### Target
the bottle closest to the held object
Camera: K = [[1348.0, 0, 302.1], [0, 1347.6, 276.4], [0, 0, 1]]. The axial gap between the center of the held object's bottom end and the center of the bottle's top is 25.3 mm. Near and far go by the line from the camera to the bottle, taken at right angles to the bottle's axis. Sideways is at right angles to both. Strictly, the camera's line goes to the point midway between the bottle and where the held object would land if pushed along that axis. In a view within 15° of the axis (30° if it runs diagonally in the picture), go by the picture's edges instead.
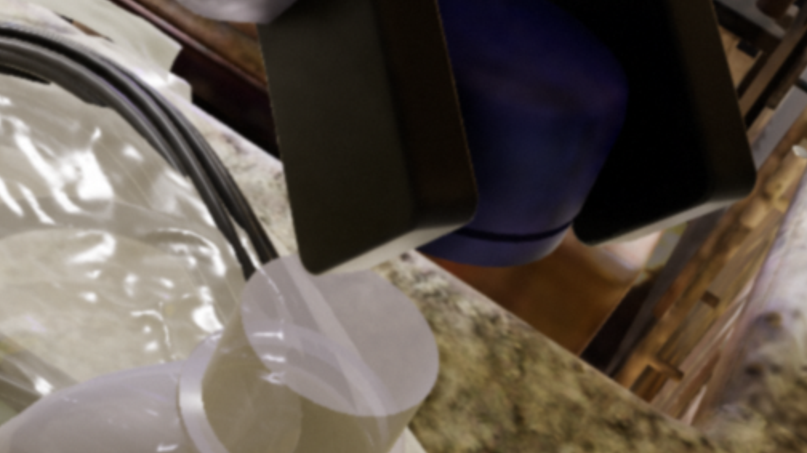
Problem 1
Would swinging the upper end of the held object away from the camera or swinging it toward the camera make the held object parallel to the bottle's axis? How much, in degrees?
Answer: toward, 5 degrees
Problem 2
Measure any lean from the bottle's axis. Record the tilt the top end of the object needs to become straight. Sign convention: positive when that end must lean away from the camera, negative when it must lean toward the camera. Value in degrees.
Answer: -5°
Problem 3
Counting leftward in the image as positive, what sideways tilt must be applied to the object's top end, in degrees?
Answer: -5°
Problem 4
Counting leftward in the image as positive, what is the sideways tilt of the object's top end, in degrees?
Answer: 5°
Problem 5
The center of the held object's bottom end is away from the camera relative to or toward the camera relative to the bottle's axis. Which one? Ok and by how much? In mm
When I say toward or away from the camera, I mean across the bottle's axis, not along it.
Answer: away, 1.7 mm
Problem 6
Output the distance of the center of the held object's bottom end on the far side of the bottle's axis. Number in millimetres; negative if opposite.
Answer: 1.7
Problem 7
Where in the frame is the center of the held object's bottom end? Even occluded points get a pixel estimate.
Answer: (436, 178)
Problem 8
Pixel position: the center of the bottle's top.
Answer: (341, 330)
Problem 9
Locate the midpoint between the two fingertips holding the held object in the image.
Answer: (540, 238)
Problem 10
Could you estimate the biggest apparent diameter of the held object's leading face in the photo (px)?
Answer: 277 px
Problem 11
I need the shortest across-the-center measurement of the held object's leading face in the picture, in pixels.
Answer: 140 px
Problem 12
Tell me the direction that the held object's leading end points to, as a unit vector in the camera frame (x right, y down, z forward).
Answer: [-0.28, 0.76, 0.59]
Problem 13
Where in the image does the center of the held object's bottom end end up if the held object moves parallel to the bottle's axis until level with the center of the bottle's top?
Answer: (355, 327)
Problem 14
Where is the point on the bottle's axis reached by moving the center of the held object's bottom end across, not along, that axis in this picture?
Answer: (422, 180)
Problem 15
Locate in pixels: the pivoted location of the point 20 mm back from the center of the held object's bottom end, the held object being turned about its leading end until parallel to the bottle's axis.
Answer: (515, 35)
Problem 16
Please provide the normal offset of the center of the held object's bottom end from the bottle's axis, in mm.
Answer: 2.1 mm
